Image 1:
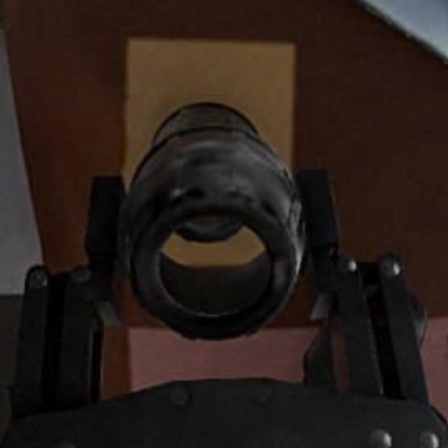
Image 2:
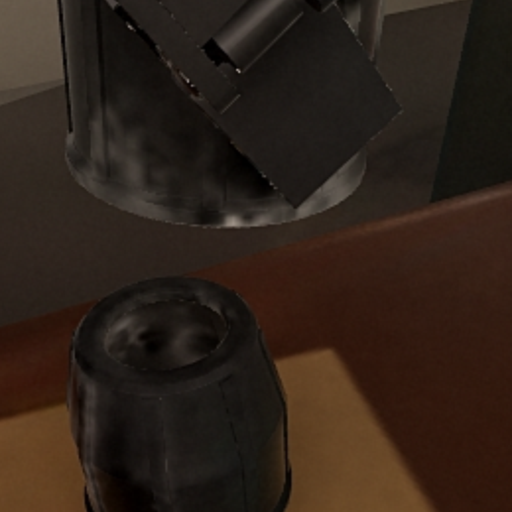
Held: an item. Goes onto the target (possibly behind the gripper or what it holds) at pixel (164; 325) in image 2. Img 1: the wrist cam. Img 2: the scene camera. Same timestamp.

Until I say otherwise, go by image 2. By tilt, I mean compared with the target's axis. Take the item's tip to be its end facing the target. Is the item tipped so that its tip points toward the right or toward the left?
Its tip points toward the left.

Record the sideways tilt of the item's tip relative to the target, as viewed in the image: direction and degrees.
Left, 6°

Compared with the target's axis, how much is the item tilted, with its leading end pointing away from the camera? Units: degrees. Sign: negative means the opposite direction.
-1

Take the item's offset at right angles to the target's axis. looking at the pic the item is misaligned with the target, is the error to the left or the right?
to the right
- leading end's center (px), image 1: [212, 205]
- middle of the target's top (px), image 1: [205, 200]
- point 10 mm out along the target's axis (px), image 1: [205, 212]
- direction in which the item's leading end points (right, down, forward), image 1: [-0.04, -0.08, 1.00]
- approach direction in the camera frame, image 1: [-0.04, -0.19, 0.98]
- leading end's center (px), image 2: [216, 154]
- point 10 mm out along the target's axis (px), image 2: [157, 281]
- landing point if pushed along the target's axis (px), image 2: [229, 317]
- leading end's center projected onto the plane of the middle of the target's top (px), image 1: [212, 166]

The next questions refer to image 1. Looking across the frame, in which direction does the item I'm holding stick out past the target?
To the right.

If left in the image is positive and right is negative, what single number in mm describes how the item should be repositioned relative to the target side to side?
+2.1 mm
